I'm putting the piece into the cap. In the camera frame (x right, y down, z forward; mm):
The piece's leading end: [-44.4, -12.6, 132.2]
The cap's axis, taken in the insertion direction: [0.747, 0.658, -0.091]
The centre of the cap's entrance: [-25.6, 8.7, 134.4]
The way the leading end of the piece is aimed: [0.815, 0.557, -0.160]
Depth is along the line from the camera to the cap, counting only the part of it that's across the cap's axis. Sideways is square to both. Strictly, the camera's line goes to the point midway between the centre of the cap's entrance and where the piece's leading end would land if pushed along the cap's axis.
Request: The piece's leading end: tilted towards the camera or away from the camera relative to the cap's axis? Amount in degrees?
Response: 5 degrees towards
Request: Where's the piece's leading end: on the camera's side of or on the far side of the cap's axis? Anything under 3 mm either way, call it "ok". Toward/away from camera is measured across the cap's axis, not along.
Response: camera's side
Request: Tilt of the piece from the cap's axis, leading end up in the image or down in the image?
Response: up
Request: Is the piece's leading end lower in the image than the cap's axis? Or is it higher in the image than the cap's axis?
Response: higher
